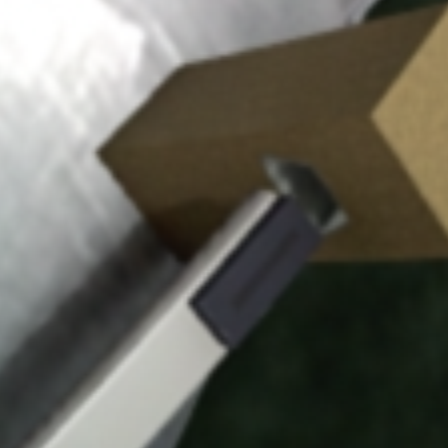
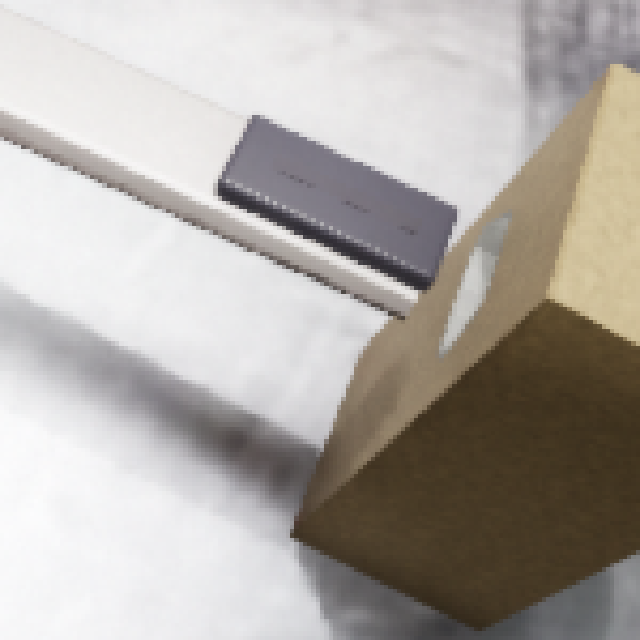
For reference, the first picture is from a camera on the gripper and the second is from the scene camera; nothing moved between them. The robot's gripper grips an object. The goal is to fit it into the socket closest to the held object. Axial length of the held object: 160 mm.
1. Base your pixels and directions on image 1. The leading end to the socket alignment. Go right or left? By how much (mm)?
0.2 mm left

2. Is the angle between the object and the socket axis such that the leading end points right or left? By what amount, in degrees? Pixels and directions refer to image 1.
1.8° right

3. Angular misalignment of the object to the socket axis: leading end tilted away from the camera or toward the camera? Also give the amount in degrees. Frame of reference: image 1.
3.7° toward

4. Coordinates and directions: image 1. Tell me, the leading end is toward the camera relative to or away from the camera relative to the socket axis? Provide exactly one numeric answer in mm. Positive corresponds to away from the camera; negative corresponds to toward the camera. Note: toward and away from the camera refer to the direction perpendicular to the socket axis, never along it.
0.3
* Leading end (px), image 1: (292, 215)
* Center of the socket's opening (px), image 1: (307, 195)
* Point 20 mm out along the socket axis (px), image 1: (248, 270)
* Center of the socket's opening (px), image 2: (476, 276)
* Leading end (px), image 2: (438, 259)
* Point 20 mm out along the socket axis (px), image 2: (332, 200)
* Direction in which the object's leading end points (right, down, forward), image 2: [0.91, 0.42, 0.02]
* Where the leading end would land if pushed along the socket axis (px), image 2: (475, 279)
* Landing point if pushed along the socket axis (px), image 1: (307, 196)
